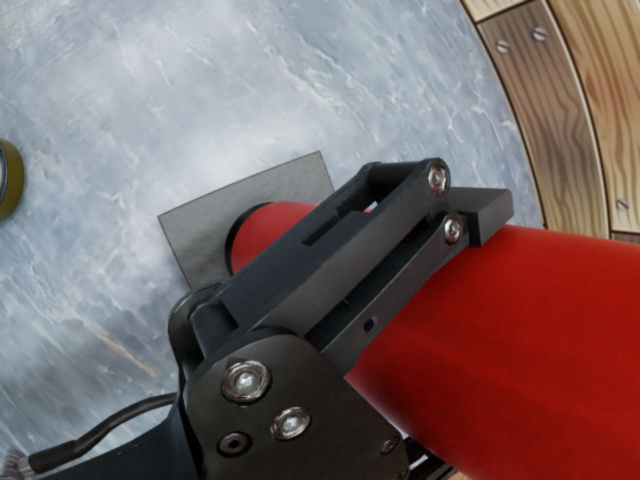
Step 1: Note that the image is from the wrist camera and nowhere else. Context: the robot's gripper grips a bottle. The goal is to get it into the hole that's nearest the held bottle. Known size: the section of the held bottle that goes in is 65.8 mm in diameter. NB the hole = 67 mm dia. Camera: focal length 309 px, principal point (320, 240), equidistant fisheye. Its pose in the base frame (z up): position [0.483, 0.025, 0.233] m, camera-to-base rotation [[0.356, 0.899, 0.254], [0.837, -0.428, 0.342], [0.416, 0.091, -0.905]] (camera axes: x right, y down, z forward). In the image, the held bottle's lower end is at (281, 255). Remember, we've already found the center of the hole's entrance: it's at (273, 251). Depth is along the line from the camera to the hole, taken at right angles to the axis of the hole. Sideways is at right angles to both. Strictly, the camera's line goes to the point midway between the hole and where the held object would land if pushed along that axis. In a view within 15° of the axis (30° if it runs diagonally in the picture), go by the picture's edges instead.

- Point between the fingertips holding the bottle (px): (487, 317)
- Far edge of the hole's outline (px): (314, 270)
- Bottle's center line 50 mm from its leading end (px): (325, 274)
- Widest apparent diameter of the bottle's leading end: 105 px
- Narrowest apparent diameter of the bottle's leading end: 94 px
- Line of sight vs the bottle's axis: 27°
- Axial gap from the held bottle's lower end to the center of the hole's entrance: 20.2 mm
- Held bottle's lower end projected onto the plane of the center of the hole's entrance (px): (272, 250)

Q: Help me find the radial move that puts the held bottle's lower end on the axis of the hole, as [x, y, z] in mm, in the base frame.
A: [0.9, 0.4, 0.0]

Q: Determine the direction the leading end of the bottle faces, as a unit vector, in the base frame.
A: [-0.10, -0.08, -0.99]

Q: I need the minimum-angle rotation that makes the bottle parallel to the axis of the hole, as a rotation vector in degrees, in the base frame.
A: [5, -6, 0]

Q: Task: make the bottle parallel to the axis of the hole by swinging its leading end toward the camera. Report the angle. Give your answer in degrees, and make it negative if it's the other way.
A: -7

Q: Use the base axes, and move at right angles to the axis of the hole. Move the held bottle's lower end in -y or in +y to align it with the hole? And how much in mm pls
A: +y, 0.4 mm

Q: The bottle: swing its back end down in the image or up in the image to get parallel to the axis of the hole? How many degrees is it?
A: 0°
